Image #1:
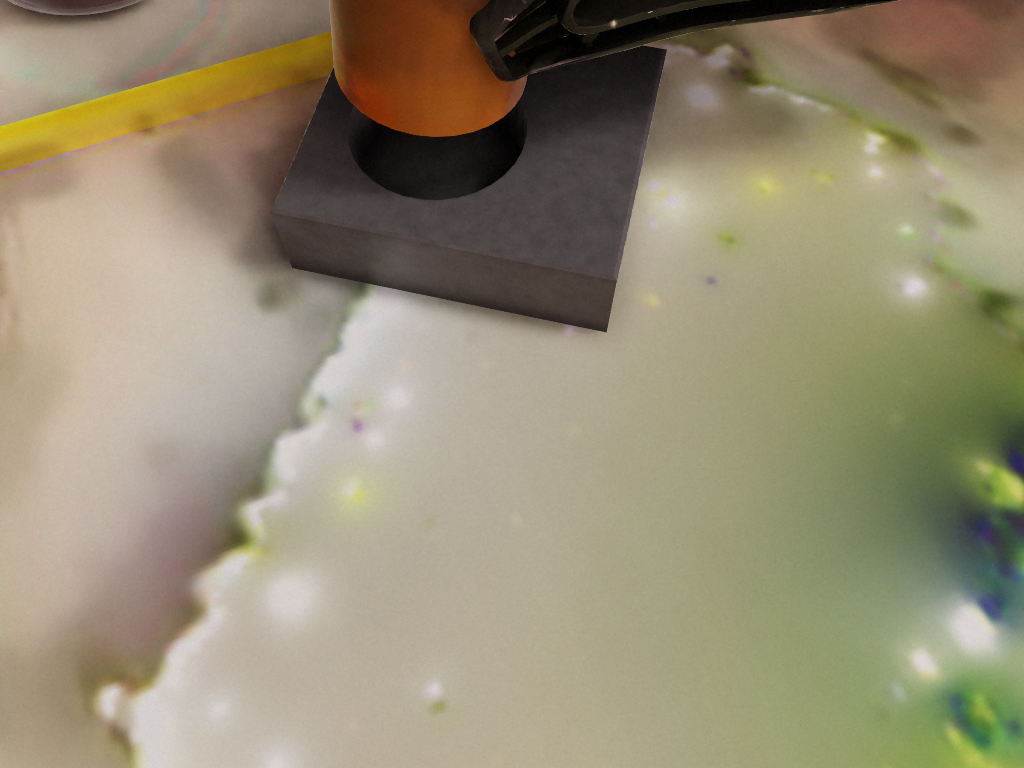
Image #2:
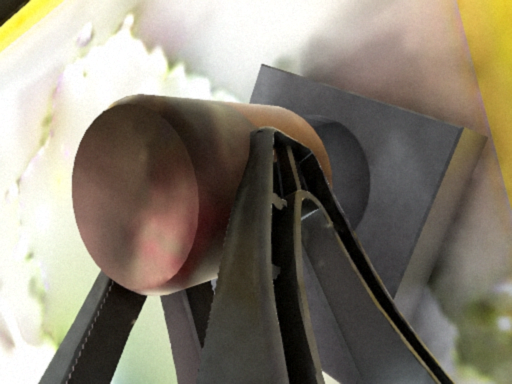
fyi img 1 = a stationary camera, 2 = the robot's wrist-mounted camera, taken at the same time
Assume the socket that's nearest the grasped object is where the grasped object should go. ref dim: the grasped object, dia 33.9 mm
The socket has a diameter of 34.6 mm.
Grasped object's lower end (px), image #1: (431, 64)
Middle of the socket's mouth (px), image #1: (437, 127)
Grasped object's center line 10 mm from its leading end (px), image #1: (433, 17)
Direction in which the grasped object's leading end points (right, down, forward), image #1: [-0.11, 0.48, 0.87]
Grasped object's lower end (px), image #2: (264, 181)
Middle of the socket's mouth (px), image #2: (305, 184)
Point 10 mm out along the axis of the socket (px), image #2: (283, 182)
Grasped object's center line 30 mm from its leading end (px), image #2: (169, 192)
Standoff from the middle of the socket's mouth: 16.5 mm
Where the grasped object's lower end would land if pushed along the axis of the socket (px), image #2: (304, 184)
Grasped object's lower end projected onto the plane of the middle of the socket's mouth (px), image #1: (438, 129)

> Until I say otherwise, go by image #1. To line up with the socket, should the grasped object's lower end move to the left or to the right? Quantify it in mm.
Left, 0.1 mm

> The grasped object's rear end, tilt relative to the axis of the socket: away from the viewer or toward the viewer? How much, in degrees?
Away, 2.4°

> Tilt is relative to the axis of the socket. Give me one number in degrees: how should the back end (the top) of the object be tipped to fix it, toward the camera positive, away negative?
+2.4°

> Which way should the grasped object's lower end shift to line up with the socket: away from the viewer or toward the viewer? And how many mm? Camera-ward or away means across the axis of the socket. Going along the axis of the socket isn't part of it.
Away, 0.6 mm

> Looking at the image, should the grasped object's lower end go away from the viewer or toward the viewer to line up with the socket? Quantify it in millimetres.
Away, 0.6 mm

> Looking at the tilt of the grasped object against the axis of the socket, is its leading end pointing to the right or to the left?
Left

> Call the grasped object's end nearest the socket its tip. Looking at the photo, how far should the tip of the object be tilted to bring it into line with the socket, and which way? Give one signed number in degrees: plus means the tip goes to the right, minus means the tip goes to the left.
6.4°
